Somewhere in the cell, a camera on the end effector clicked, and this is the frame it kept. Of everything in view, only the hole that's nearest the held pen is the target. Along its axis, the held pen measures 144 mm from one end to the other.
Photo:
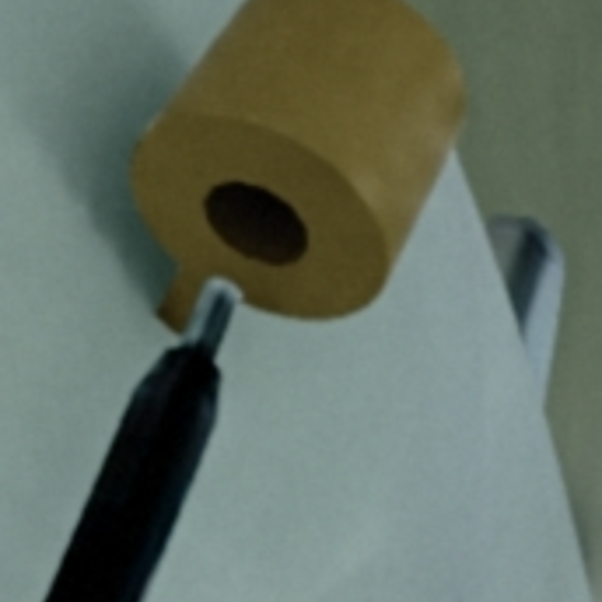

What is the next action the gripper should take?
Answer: Swing the held pen's back end 8° left and 4° toward the camera, pivoting on its leading end. Then push it straight in.
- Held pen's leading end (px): (222, 289)
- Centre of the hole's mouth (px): (255, 224)
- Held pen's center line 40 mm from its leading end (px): (103, 579)
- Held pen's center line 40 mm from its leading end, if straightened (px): (64, 551)
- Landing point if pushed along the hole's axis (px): (255, 234)
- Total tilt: 8°
